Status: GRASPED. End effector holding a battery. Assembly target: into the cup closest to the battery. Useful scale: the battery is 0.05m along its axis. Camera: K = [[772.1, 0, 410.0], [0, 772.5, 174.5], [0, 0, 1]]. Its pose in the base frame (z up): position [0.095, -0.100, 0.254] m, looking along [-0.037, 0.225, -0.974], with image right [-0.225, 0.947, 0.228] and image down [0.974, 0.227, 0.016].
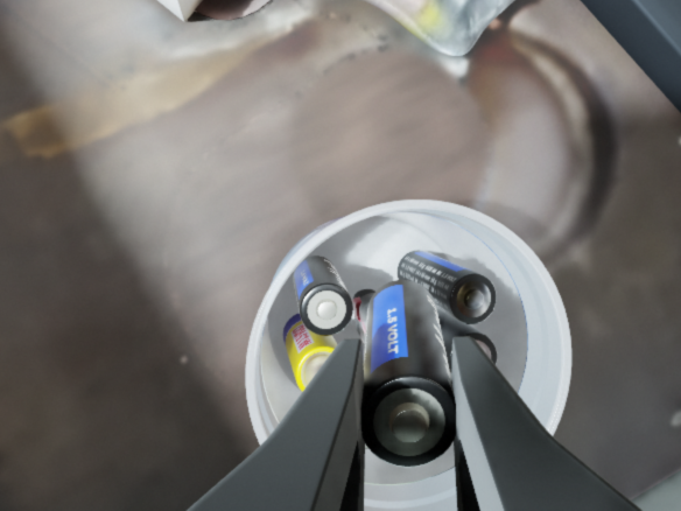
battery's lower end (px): (402, 312)

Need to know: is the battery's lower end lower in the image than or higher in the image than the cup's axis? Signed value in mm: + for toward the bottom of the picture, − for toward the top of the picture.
-19.2
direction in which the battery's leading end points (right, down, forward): [-0.03, -0.14, 0.99]

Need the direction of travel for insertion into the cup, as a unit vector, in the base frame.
[0.00, 0.00, -1.00]
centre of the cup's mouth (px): (417, 367)

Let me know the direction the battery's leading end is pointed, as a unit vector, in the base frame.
[-0.17, 0.16, -0.97]
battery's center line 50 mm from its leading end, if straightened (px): (478, 379)

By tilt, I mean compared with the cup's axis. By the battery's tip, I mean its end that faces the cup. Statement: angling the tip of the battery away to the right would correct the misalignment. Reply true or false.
false

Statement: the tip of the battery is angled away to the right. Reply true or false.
true
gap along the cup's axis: 28.3 mm
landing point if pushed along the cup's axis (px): (376, 290)

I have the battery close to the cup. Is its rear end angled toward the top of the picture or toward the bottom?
Bottom

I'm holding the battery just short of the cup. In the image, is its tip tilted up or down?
Up

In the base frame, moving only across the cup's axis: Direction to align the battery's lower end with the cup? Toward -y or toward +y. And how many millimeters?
+y, 14.2 mm

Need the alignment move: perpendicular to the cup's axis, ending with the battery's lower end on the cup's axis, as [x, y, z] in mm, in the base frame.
[16.4, 14.2, 0.0]

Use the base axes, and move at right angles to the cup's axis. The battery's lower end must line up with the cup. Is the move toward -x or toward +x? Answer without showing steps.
+x
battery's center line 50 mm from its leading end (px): (409, 426)
